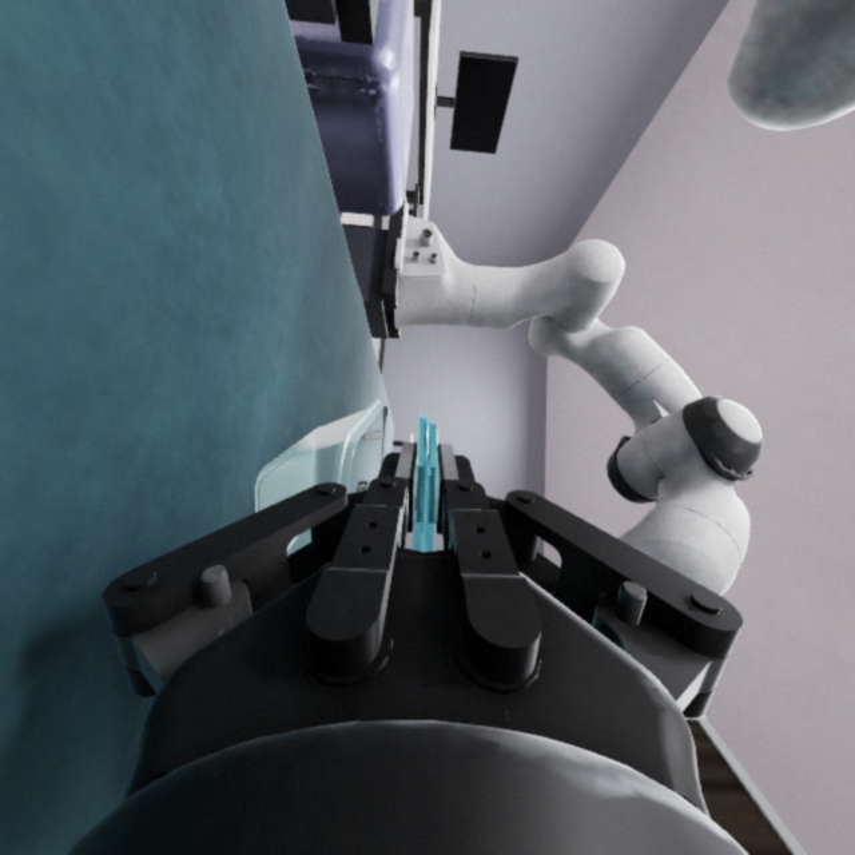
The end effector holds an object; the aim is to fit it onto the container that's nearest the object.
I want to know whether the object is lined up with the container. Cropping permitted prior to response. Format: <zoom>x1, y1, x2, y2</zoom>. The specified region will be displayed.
<zoom>180, 290, 610, 720</zoom>
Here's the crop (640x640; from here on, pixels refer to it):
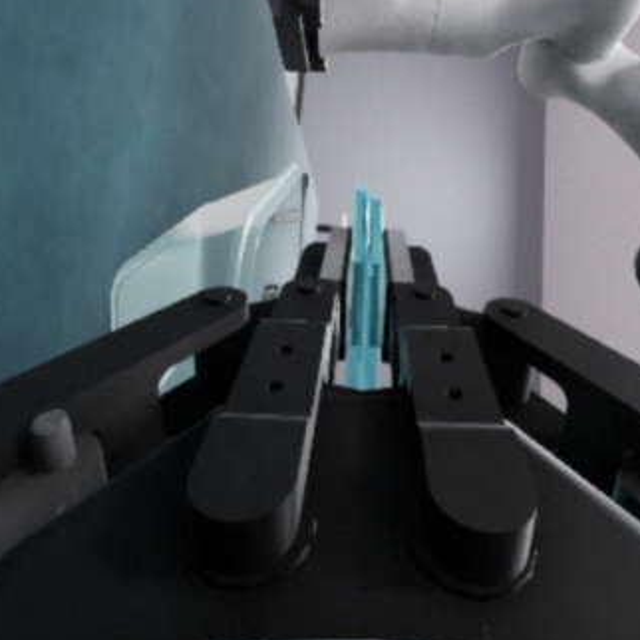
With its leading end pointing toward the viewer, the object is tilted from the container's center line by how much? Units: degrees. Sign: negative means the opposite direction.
0
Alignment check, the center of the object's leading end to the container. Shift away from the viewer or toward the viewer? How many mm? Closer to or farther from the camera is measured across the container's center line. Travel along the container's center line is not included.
Unclear from this view: probably between 4.0 mm toward and 25.0 mm away. I'd look again from closer, or from another side.
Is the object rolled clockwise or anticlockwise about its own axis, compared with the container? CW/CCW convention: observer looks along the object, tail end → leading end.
clockwise
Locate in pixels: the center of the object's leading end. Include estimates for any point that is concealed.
[347, 320]
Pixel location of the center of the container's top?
[280, 317]
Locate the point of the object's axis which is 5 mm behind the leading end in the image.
[359, 321]
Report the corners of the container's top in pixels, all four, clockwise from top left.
[306, 163], [295, 355], [238, 574], [251, 237]
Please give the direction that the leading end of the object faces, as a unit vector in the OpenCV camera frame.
[-1.00, -0.04, -0.03]
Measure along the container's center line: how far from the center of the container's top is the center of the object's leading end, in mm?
28.0 mm
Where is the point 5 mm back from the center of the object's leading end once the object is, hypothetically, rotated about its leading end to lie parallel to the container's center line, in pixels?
[359, 321]
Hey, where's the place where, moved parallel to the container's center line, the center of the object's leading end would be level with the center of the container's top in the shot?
[279, 315]
